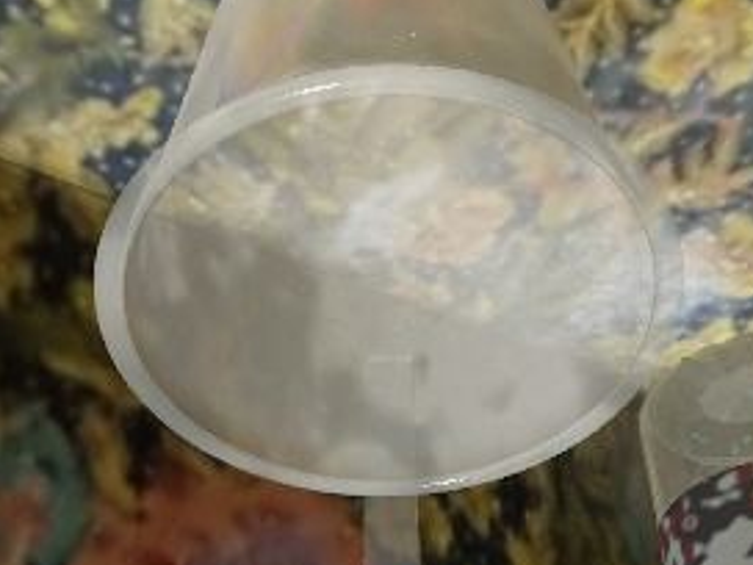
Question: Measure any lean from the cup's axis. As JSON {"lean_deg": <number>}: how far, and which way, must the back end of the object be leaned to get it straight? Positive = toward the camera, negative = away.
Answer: {"lean_deg": 5.1}
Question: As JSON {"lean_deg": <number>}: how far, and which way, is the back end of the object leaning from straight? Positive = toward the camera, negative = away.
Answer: {"lean_deg": -5.1}
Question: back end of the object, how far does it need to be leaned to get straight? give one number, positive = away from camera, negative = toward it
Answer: -5.1°
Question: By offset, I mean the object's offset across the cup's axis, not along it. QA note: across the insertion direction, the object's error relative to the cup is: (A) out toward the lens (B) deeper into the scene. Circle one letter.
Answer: B
